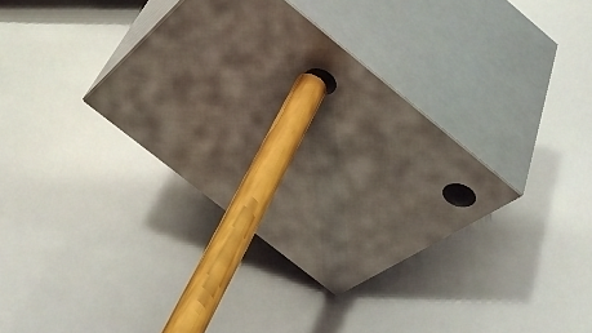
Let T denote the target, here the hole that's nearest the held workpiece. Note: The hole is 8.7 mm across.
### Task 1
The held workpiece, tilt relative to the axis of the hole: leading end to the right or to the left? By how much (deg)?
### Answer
Right, 2°
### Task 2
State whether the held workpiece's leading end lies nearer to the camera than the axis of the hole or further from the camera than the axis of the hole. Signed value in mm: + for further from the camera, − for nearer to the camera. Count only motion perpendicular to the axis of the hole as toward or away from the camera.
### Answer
-0.7
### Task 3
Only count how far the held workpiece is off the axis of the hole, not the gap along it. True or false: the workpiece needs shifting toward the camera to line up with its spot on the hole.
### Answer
False
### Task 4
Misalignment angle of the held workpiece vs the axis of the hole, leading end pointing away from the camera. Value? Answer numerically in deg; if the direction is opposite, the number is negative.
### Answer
-5
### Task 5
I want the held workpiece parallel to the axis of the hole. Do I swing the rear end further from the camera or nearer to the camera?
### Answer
Nearer
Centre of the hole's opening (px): (319, 81)
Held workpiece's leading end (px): (313, 81)
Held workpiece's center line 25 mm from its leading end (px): (276, 153)
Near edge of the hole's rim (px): (325, 70)
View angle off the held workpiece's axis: 50°
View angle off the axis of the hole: 45°
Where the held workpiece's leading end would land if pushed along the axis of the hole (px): (315, 77)
